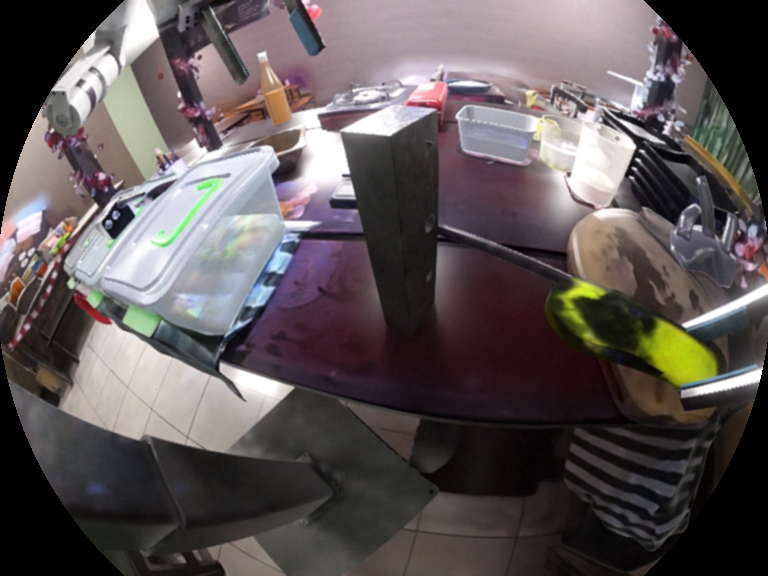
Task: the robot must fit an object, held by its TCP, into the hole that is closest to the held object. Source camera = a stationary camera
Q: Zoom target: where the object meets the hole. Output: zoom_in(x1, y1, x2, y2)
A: zoom_in(410, 190, 510, 290)
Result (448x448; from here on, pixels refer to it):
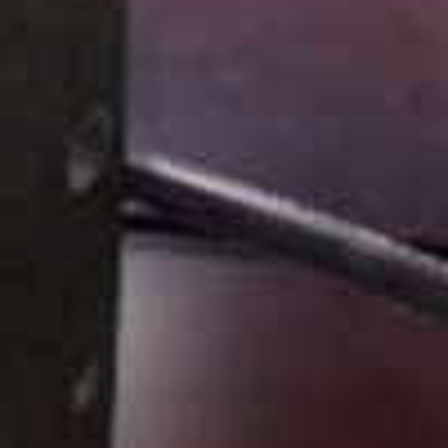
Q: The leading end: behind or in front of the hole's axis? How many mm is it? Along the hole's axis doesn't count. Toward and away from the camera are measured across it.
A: behind, 1 mm
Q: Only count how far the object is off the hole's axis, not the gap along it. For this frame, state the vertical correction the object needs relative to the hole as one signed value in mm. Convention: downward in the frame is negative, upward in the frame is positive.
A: +1 mm
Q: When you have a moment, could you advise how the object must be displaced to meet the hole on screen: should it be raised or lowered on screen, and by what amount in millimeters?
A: Raised, 1 mm
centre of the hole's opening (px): (90, 151)
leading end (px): (129, 174)
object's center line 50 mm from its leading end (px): (441, 287)
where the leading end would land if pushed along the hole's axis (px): (90, 161)
